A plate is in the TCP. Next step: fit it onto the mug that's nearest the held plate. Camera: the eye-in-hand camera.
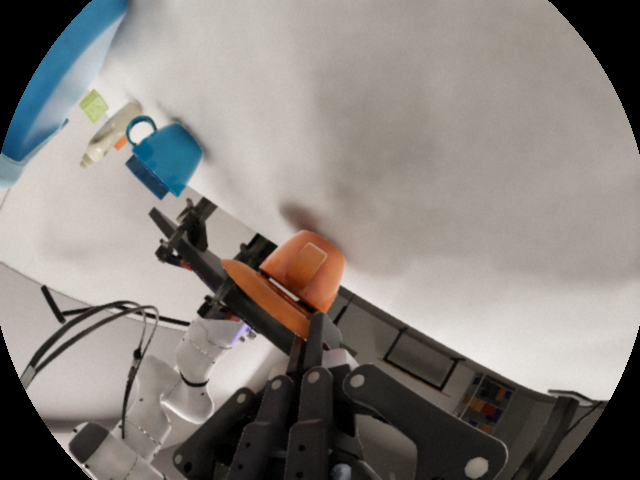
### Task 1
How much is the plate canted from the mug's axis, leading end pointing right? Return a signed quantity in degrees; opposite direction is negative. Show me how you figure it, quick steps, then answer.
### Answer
Leading end at (287, 296)
10 mm back along its center line: (278, 307)
If it were straight, that would be at (278, 308)
The difference has a component of 0.8 px left
At about 1.5 px/mm, that's 0.8 / 1.5 = 0.5 mm
Its rear end leans asin(0.5 / 10) = 3° that way, so its leading end points right
=> 3
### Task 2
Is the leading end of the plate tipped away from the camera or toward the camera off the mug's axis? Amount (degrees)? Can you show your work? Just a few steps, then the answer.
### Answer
If it were straight, the plate would be seen about 90° from end-on
It's seen about 93° from end-on
Its rear end leans 93 - 90 = 3° away from the camera, so its leading end points toward the camera
=> 3 degrees toward
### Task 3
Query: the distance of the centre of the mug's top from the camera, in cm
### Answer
16.7 cm
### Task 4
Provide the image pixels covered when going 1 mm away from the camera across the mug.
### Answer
0.0
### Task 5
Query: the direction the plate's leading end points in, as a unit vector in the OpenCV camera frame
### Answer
[0.61, -0.75, 0.23]
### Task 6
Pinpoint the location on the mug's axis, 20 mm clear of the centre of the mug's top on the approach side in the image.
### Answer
(275, 314)
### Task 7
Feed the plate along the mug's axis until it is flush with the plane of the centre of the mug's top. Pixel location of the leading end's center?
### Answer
(291, 291)
